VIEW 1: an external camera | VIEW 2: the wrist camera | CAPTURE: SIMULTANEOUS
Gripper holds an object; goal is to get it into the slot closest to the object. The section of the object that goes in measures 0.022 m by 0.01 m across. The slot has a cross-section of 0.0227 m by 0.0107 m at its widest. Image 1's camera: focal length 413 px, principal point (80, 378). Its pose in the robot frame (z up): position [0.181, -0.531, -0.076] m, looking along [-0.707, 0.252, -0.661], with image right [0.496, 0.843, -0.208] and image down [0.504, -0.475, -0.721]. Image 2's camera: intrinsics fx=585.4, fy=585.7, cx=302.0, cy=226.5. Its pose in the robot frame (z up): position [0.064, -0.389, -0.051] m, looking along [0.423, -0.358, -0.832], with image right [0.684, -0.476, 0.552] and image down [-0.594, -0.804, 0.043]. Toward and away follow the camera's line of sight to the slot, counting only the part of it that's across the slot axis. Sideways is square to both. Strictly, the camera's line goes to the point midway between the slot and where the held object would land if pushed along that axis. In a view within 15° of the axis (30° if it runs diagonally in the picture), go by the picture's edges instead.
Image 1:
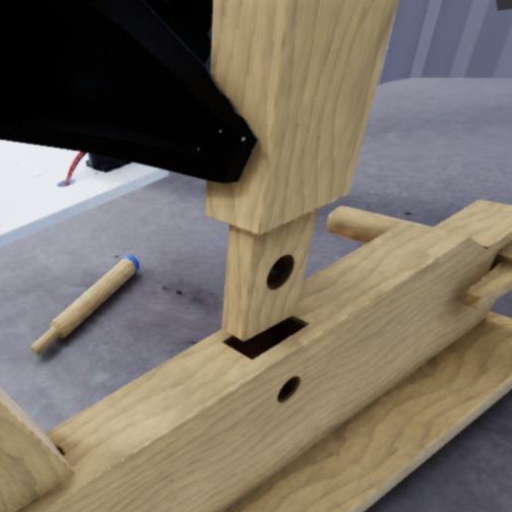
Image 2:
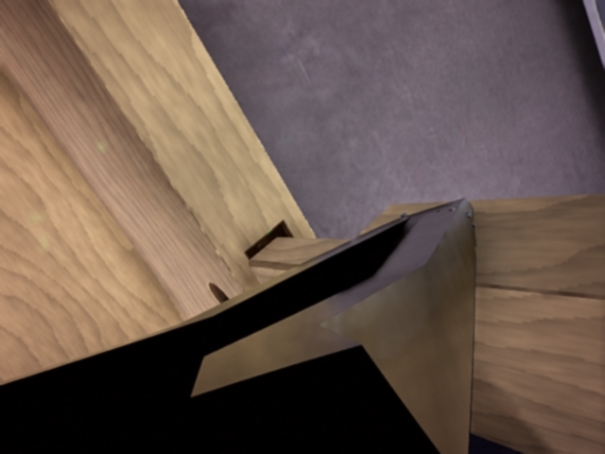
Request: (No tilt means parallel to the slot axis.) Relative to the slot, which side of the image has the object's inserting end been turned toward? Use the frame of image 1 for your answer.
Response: Left
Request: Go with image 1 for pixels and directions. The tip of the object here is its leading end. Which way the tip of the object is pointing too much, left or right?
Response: It points too much to the left.
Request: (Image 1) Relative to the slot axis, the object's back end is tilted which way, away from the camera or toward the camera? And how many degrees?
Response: Away, 1 degree
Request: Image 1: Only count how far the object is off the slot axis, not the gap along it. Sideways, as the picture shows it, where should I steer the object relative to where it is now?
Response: Further right
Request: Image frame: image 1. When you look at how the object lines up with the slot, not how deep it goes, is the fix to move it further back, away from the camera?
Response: No
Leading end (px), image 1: (258, 322)
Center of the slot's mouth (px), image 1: (265, 332)
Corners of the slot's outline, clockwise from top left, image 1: (223, 341), (277, 309), (308, 323), (252, 358)
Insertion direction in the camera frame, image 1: [0.21, 0.72, 0.66]
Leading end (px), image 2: (286, 288)
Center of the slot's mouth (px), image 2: (290, 278)
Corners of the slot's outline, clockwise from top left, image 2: (246, 252), (283, 221), (330, 300), (298, 332)
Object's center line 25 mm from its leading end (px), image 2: (357, 300)
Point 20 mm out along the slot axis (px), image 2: (345, 289)
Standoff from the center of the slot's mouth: 0.002 m
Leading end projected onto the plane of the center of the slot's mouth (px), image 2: (281, 287)
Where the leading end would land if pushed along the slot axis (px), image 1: (257, 328)
